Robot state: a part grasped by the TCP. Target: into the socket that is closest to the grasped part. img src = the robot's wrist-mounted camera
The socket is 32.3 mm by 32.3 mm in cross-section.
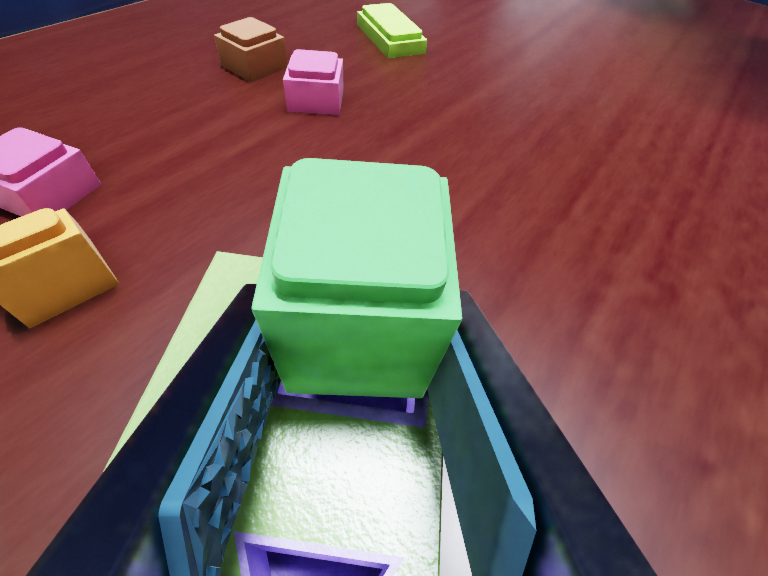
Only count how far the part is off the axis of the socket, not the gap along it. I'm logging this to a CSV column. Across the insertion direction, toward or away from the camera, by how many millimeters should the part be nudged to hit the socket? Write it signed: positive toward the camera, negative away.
1
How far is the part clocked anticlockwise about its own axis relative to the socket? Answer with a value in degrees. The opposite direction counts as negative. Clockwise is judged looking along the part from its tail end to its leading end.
6.5
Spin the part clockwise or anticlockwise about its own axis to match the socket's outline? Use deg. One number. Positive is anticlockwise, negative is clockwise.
-6.5
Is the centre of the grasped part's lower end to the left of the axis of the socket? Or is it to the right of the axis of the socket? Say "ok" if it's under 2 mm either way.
ok
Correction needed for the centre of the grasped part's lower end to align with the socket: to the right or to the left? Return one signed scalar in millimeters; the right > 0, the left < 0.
0
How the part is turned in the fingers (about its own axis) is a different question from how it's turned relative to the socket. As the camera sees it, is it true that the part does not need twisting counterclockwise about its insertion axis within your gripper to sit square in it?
No
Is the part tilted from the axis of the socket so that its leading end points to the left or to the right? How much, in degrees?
left, 0.6 degrees
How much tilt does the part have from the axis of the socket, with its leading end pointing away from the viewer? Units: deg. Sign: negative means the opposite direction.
4.1
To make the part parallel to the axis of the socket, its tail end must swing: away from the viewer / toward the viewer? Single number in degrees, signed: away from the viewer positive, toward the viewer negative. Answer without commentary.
4.1
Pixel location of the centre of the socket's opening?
(356, 343)
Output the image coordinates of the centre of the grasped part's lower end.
(358, 333)
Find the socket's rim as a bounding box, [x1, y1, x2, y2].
[277, 285, 422, 413]
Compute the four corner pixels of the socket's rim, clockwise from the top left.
(309, 285), (422, 301), (413, 413), (277, 393)
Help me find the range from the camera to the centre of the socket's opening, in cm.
10.3 cm
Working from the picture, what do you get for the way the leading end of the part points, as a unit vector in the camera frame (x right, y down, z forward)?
[-0.07, 0.54, 0.84]
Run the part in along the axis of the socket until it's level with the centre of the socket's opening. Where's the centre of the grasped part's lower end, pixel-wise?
(358, 341)
